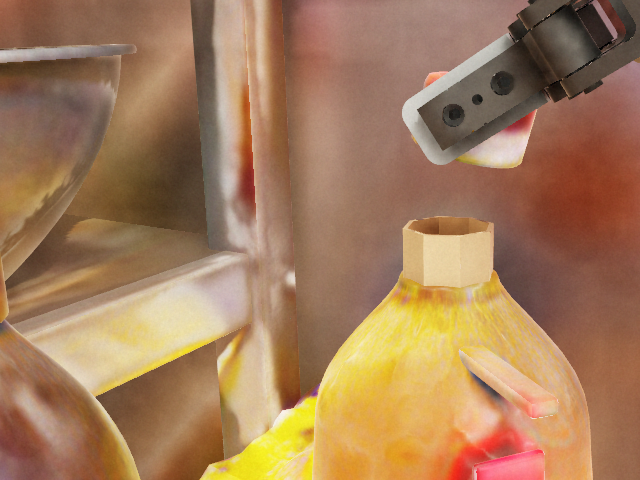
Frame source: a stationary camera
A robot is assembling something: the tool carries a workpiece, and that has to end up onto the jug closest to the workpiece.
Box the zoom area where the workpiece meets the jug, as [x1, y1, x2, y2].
[360, 100, 570, 310]
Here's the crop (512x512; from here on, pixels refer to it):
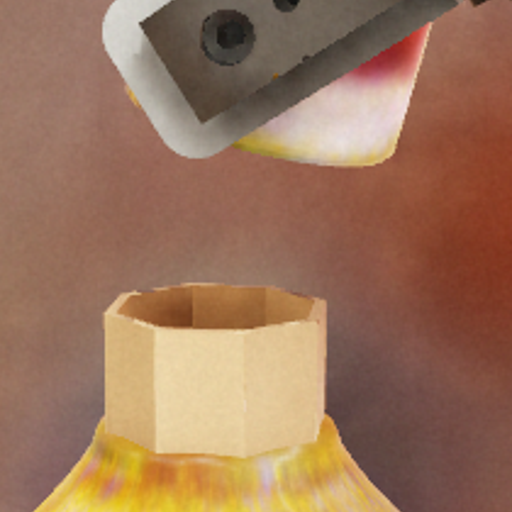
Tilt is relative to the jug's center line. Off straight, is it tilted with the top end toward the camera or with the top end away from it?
Top toward
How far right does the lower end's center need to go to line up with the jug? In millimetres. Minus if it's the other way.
-5.2
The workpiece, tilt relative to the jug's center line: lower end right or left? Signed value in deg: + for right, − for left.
-15
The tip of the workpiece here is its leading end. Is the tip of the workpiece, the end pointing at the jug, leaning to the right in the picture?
No
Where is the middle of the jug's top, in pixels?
[215, 306]
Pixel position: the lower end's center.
[256, 125]
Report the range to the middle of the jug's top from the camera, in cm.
27.1 cm
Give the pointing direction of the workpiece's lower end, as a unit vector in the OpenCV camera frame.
[-0.20, 0.92, 0.34]
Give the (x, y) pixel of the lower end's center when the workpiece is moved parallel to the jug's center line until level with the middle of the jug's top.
[255, 307]
